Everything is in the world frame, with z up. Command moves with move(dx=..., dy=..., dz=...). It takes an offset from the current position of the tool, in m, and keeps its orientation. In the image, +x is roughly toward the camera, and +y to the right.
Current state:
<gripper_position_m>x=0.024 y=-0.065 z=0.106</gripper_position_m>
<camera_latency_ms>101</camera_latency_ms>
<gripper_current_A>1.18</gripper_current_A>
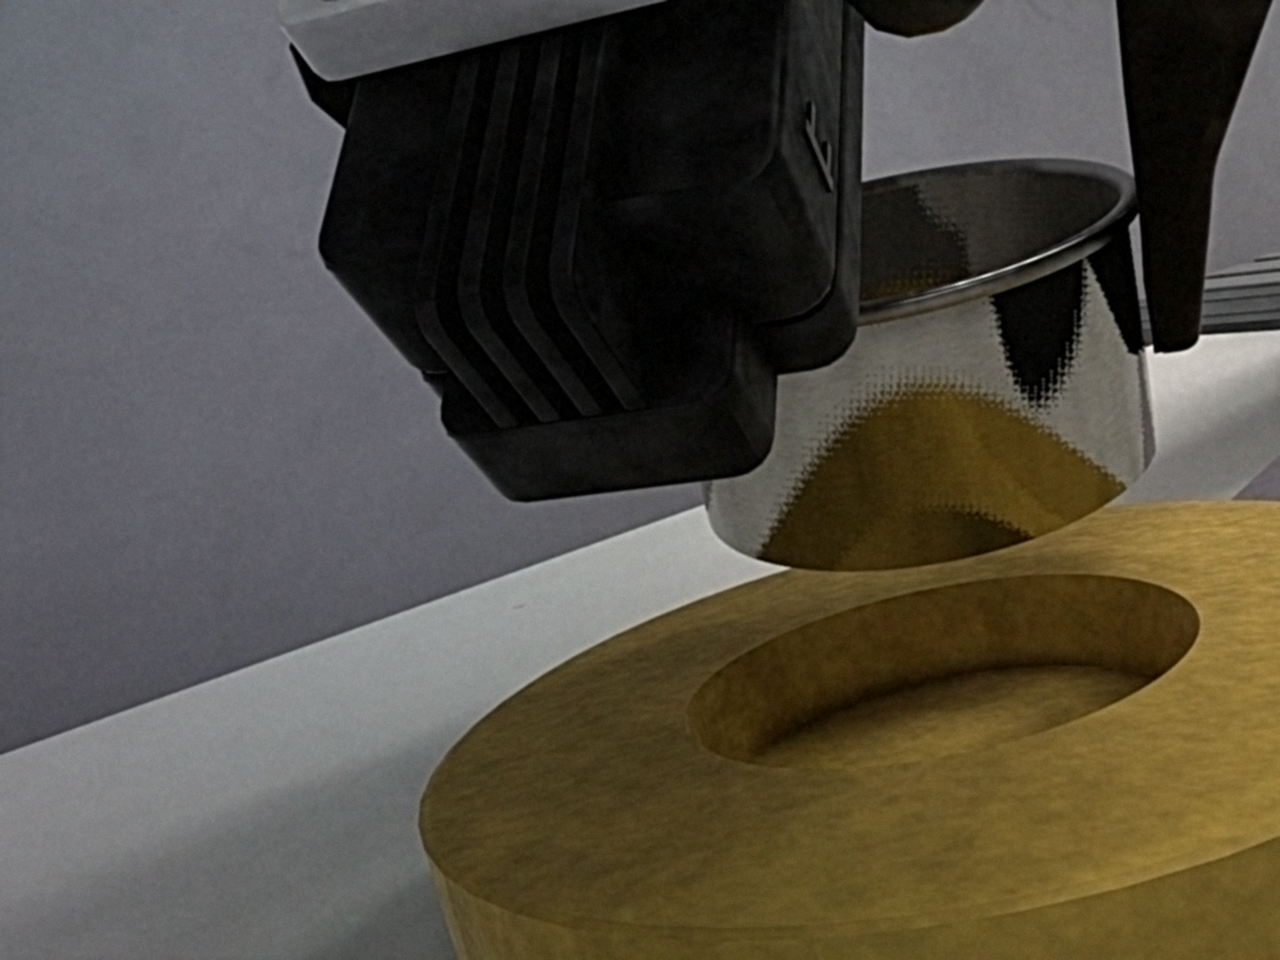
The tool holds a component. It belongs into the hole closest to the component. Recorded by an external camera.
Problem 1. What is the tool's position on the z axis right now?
0.106 m
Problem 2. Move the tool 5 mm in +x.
move(dx=0.005, dy=0.000, dz=0.000)
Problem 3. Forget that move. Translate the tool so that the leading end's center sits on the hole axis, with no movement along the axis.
move(dx=0.030, dy=-0.004, dz=0.000)
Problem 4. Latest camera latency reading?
101 ms
